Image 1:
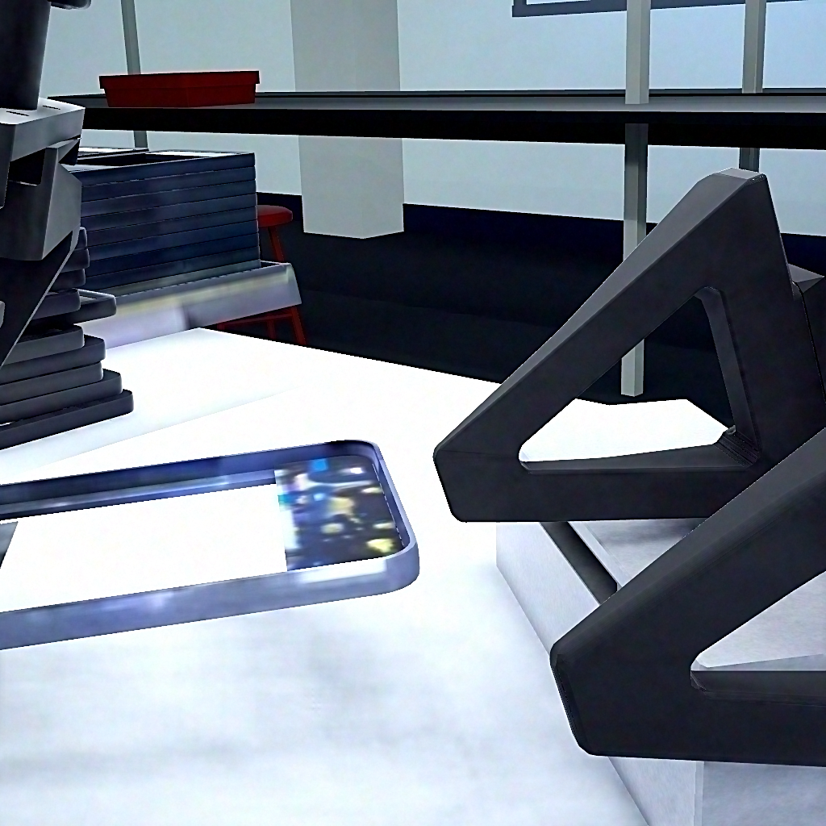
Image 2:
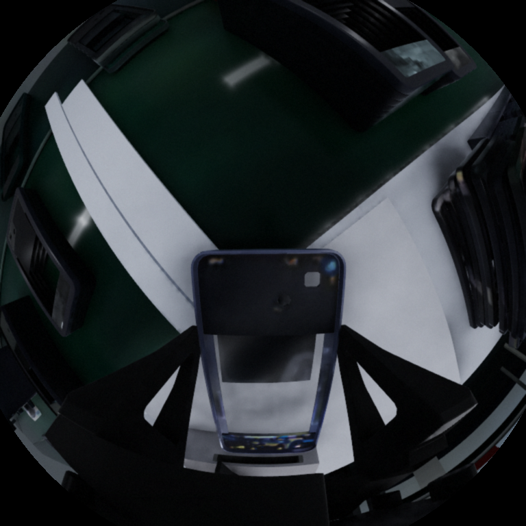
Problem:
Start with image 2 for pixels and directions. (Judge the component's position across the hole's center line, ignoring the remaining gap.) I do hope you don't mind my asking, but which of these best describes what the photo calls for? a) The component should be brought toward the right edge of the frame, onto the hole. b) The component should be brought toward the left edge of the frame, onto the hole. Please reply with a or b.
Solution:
b

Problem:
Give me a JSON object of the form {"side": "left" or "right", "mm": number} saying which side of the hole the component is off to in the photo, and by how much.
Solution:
{"side": "right", "mm": 10.6}

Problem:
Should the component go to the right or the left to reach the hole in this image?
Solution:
The left

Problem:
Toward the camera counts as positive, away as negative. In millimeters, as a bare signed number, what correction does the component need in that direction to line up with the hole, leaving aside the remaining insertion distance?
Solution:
-5.9

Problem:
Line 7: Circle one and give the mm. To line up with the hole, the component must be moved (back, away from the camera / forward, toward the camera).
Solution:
Back, away from the camera, 5.9 mm

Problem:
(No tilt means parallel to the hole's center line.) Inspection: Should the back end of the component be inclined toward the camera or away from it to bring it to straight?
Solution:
The back end should be inclined 3° toward the camera.

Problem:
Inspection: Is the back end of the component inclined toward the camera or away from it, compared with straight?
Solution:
The back end is inclined 3° away from the camera.
